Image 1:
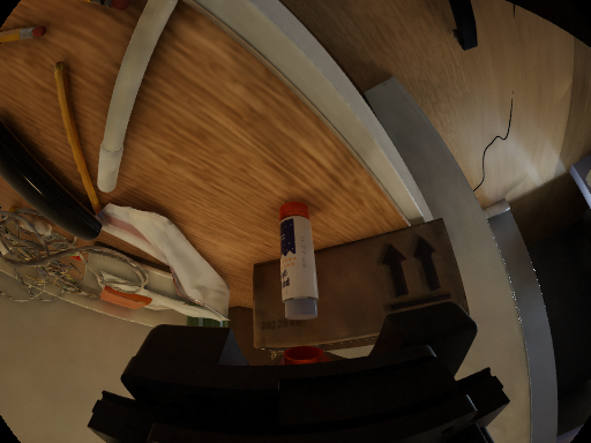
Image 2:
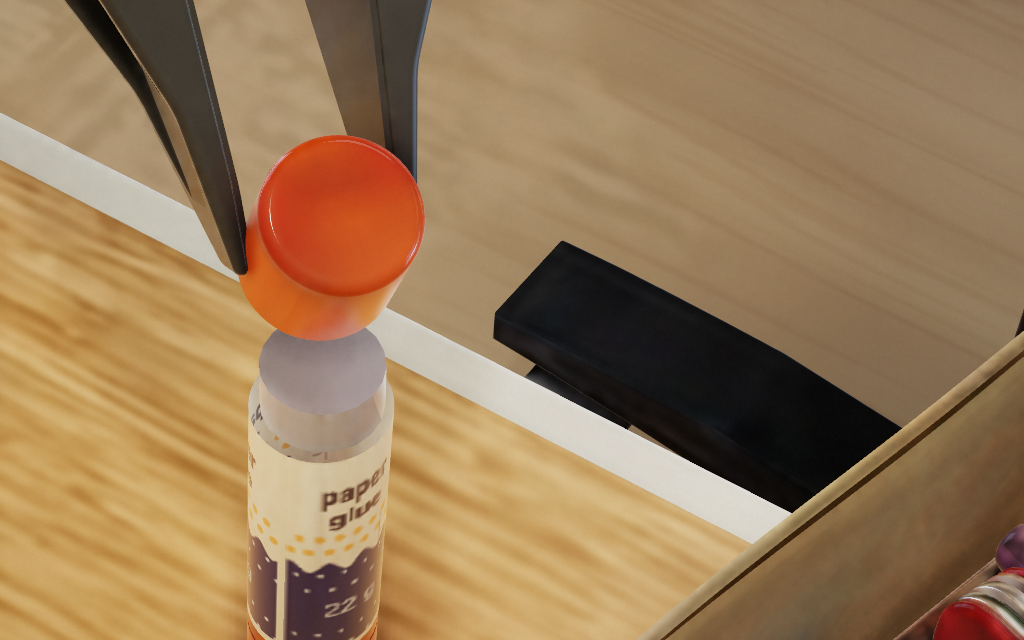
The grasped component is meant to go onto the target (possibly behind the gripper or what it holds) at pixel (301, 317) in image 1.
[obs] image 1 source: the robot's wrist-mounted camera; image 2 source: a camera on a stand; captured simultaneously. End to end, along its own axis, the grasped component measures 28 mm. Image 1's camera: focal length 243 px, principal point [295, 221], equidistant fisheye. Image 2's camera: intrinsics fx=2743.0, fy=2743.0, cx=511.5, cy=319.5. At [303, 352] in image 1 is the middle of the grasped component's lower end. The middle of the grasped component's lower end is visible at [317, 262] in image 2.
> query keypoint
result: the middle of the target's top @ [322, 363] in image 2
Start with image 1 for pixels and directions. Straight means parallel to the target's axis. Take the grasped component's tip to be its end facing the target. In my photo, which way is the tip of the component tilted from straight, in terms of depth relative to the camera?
Toward the camera
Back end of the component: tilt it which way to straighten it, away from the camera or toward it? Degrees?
Toward the camera, 24°
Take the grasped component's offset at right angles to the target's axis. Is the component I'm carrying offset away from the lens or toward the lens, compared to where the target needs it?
It's offset toward the lens.
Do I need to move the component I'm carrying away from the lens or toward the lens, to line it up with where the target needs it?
I need to move it away from the lens.
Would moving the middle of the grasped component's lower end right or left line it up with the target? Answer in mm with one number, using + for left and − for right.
-0.3
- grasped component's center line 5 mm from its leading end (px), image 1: [303, 359]
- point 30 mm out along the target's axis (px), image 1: [304, 360]
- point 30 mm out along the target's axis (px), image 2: [323, 251]
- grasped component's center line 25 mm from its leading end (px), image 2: [337, 217]
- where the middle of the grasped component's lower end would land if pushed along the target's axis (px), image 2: [317, 354]
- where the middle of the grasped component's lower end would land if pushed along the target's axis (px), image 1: [301, 316]
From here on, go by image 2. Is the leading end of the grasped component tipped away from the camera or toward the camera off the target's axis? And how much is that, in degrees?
away, 23°
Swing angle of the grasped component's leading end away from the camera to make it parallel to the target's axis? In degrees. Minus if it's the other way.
-23
